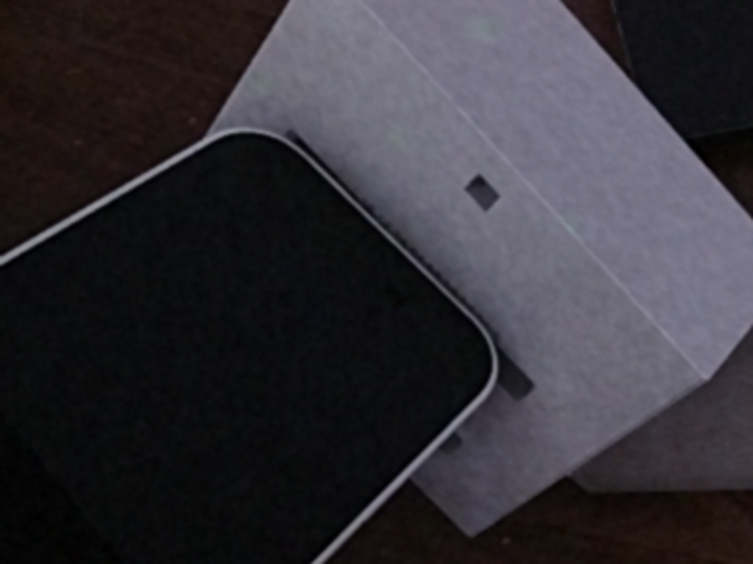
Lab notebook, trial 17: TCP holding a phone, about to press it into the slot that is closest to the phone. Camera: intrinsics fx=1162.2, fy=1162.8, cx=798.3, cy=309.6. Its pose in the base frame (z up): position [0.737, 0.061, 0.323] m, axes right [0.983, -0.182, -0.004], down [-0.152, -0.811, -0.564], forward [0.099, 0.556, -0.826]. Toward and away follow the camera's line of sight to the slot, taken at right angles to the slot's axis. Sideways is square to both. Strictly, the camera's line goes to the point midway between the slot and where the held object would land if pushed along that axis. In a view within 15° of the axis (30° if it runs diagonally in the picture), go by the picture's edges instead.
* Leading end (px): [388, 245]
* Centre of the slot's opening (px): [408, 269]
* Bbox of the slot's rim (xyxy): [274, 126, 538, 403]
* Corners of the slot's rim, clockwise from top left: [290, 126], [538, 387], [517, 403], [274, 149]
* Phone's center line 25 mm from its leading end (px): [300, 313]
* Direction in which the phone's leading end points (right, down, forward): [0.41, -0.55, 0.72]
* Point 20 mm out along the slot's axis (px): [342, 319]
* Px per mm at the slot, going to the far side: 3.0
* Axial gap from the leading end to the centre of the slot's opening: 3.0 mm
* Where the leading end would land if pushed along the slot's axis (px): [398, 238]

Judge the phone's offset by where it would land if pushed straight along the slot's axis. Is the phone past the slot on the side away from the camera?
No

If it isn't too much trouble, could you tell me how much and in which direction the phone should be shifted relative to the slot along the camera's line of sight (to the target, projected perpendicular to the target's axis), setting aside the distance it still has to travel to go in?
4.0 mm away from the camera

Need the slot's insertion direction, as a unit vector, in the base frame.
[0.53, 0.77, -0.35]

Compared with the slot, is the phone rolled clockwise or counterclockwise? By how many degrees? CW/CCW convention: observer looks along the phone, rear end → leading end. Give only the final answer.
2 degrees counterclockwise

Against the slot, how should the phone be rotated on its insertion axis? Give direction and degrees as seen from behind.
Clockwise 2°

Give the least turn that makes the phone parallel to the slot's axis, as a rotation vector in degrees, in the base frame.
[-3, 2, 1]

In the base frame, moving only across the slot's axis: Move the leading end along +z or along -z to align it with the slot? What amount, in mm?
6.8 mm -z

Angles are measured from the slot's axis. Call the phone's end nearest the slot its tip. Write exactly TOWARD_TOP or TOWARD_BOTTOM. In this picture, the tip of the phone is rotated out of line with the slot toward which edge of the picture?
TOWARD_TOP

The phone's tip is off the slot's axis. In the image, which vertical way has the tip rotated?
Up

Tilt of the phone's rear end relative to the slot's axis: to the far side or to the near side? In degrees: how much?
3 degrees to the far side

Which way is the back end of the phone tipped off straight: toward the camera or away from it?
The back end is tipped away from the camera.

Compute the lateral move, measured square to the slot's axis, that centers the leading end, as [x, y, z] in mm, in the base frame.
[0.1, -3.1, -6.8]

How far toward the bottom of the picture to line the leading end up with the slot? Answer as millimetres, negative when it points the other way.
6.3

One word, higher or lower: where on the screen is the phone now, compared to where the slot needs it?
higher
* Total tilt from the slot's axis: 4 degrees
